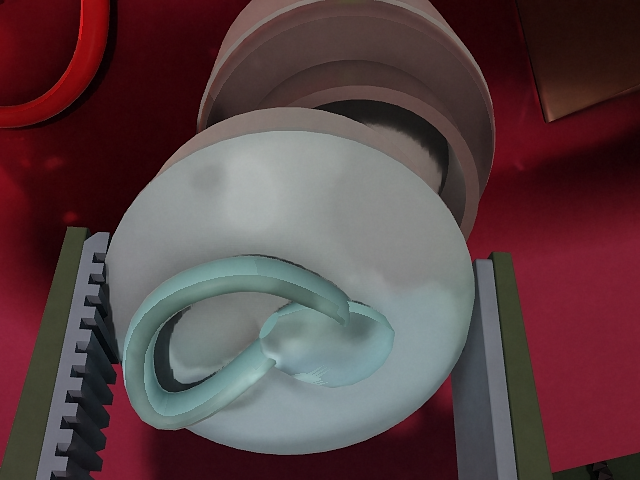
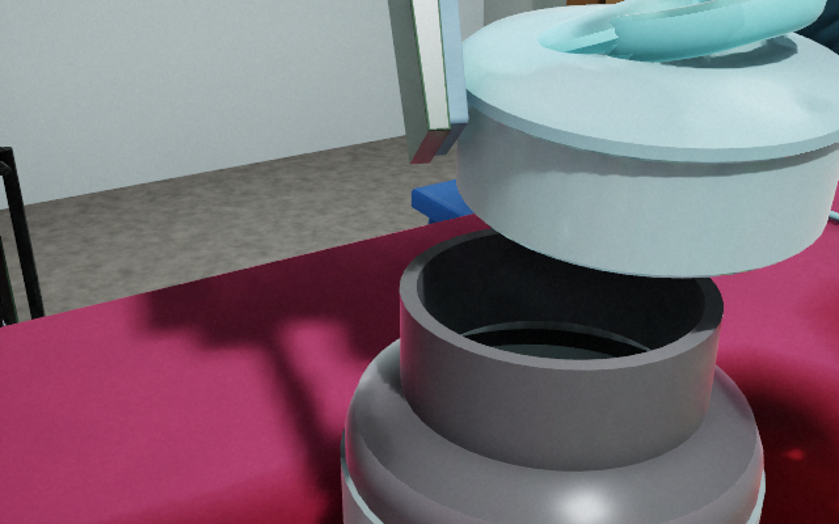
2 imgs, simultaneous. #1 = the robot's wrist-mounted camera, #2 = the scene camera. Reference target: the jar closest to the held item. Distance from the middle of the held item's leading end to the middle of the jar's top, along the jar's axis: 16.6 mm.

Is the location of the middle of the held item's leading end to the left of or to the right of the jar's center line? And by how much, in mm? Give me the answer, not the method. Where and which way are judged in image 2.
right, 11.9 mm
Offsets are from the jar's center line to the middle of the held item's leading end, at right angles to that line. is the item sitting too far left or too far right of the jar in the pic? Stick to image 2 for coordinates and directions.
too far right
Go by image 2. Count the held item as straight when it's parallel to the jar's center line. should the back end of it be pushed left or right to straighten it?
left
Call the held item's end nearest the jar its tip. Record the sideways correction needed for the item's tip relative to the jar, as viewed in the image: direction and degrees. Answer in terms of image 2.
Right, 2°
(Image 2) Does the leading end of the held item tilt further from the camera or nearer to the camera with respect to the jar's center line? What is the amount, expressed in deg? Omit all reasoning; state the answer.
further, 5°
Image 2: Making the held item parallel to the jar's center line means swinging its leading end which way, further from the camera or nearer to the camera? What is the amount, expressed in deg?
nearer, 5°
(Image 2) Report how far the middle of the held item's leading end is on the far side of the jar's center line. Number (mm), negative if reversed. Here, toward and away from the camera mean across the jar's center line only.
+8.7
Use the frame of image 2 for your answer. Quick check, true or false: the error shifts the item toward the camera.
False
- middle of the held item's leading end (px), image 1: [290, 256]
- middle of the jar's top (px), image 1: [354, 206]
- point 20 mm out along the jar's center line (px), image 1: [361, 252]
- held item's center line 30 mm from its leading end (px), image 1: [289, 335]
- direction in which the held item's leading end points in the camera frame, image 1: [-0.03, -0.42, 0.91]
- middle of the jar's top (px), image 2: [558, 286]
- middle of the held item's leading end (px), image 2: [635, 187]
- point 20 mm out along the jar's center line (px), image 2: [565, 181]
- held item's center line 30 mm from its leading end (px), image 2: [659, 19]
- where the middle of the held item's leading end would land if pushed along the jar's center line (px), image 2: [626, 271]
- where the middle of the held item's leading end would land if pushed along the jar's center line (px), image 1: [291, 218]
